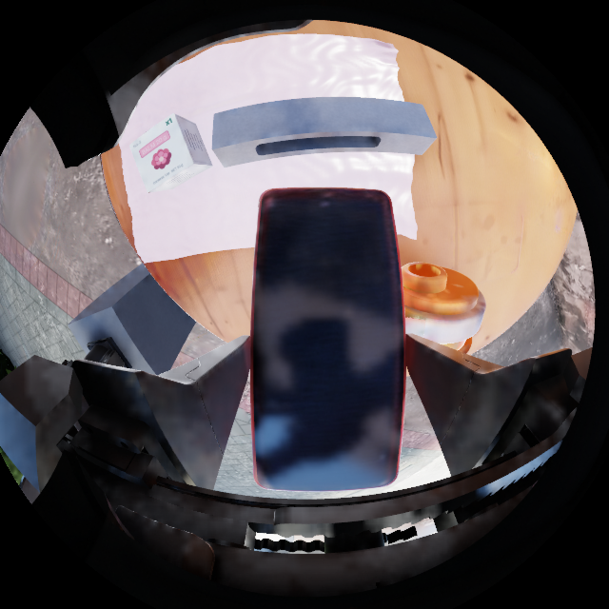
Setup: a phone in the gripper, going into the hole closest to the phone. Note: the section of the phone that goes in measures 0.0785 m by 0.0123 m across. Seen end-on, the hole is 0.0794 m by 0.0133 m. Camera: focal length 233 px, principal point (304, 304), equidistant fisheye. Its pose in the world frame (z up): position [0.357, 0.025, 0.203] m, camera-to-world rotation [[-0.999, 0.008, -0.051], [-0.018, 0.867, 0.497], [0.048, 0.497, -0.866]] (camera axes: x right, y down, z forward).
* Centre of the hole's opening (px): (319, 143)
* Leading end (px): (325, 190)
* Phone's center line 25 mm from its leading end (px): (327, 225)
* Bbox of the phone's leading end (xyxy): [266, 185, 383, 197]
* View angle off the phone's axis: 52.4°
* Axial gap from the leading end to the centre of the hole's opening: 32.3 mm
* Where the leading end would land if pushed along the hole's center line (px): (318, 147)
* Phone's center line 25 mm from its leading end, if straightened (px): (331, 229)
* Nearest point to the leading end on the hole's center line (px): (327, 186)
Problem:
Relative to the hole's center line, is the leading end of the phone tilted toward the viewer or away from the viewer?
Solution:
Away
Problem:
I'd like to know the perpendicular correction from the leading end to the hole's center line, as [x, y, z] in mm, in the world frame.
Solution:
[-0.4, -2.4, 4.6]
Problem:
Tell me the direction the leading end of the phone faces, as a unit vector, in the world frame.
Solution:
[-0.02, -0.77, -0.64]
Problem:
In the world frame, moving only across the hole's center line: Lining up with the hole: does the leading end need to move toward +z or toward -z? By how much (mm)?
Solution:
+z, 4.6 mm
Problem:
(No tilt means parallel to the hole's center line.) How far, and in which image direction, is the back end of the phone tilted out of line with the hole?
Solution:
5.0° to the left
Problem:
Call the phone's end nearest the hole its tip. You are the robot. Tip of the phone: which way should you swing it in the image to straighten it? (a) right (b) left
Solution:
b
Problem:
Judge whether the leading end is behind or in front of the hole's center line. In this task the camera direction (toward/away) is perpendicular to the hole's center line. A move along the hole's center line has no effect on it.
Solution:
Behind
